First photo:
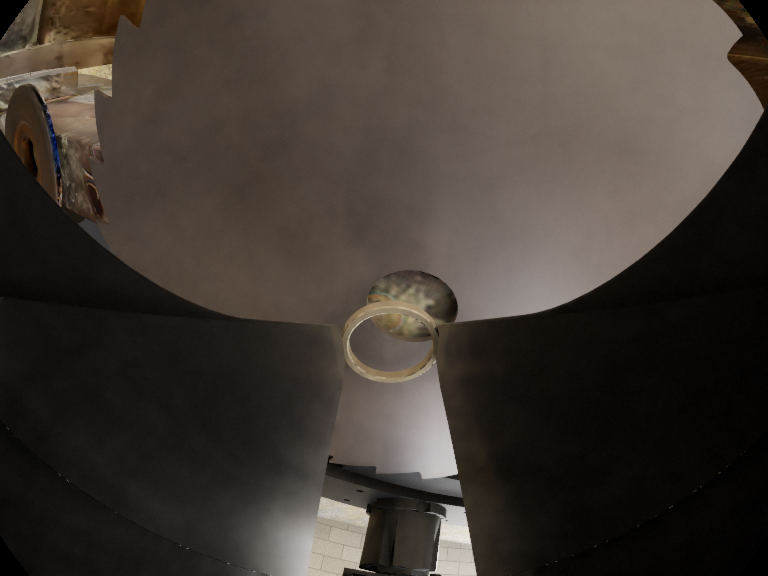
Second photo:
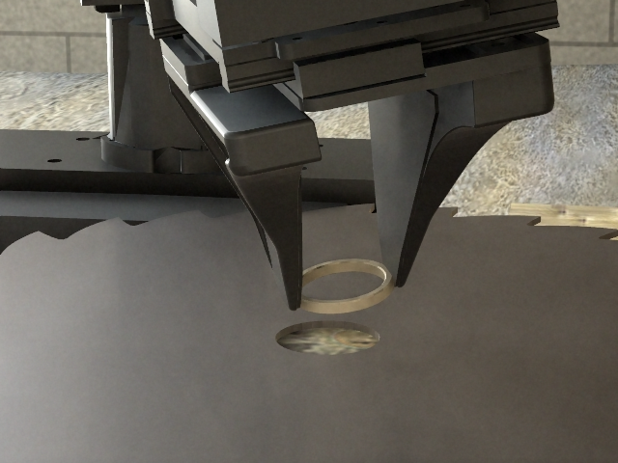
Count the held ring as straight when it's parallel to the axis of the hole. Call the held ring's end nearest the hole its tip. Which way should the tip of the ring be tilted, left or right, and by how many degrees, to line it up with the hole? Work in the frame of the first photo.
Right, 8 degrees
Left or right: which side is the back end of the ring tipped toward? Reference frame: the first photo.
Right
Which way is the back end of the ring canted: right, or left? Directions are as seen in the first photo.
It's canted right.
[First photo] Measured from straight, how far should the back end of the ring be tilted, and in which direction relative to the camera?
7°, away from the camera
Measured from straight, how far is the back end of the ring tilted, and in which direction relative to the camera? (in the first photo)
7°, toward the camera
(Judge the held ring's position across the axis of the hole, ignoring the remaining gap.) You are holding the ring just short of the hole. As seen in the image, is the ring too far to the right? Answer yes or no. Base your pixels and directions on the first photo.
No
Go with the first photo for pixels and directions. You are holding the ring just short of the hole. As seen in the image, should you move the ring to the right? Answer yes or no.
Yes
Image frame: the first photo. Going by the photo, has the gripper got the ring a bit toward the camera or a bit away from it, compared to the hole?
A bit away from the camera, 4 mm.
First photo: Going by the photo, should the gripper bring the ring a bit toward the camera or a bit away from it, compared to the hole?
A bit toward the camera, 4 mm.
